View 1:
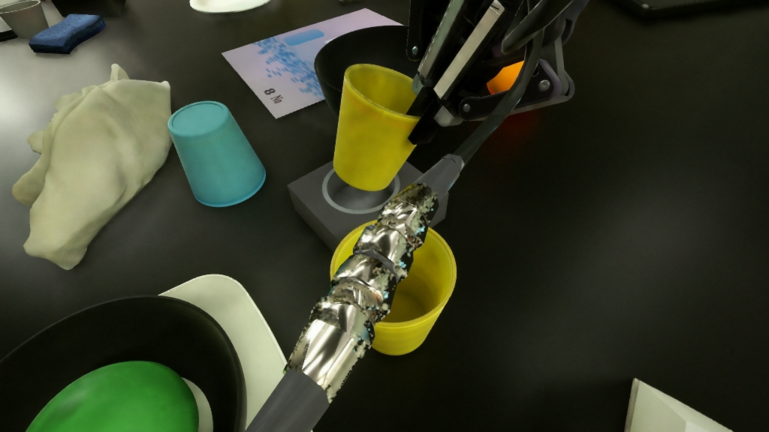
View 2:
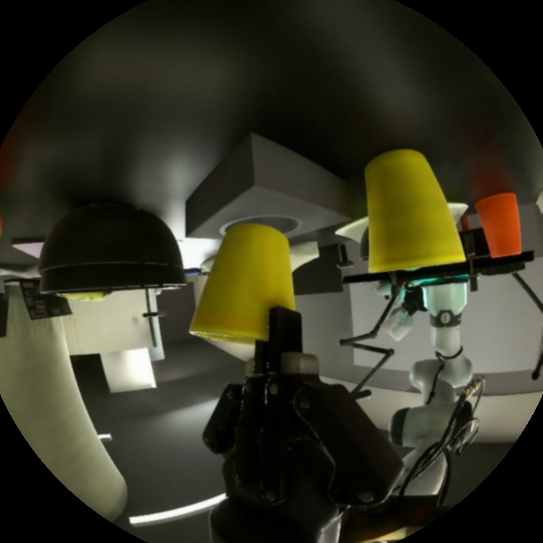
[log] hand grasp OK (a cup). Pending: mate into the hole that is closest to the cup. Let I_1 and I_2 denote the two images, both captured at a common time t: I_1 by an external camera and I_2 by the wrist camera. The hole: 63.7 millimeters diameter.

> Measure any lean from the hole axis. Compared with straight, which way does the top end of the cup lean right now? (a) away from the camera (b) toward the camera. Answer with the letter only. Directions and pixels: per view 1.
a

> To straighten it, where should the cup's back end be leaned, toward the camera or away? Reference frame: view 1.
It should be leaned toward the camera.

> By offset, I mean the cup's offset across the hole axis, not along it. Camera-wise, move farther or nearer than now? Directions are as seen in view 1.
Nearer

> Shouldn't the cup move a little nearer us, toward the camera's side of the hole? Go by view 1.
Yes

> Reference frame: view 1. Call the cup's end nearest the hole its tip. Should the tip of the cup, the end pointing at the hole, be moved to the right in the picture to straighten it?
Yes

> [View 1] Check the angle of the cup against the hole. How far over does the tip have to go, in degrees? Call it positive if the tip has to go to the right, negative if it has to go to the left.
+22°

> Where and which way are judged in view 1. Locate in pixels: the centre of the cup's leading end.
x=362, y=171

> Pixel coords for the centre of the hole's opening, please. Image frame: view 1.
x=361, y=184

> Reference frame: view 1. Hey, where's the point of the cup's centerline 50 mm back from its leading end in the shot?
x=380, y=125

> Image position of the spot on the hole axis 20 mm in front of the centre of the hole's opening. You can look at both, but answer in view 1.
x=359, y=168

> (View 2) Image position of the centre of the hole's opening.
x=261, y=228

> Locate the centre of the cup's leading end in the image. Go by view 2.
x=256, y=241

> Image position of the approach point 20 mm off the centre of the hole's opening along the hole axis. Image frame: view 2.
x=263, y=251

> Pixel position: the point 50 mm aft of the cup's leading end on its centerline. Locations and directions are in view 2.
x=248, y=298

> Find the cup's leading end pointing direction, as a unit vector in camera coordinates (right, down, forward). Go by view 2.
[0.09, -0.91, 0.40]

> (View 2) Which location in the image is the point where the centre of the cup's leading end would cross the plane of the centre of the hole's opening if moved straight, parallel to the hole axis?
x=255, y=229

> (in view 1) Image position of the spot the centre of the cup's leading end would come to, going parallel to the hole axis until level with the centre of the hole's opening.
x=363, y=180
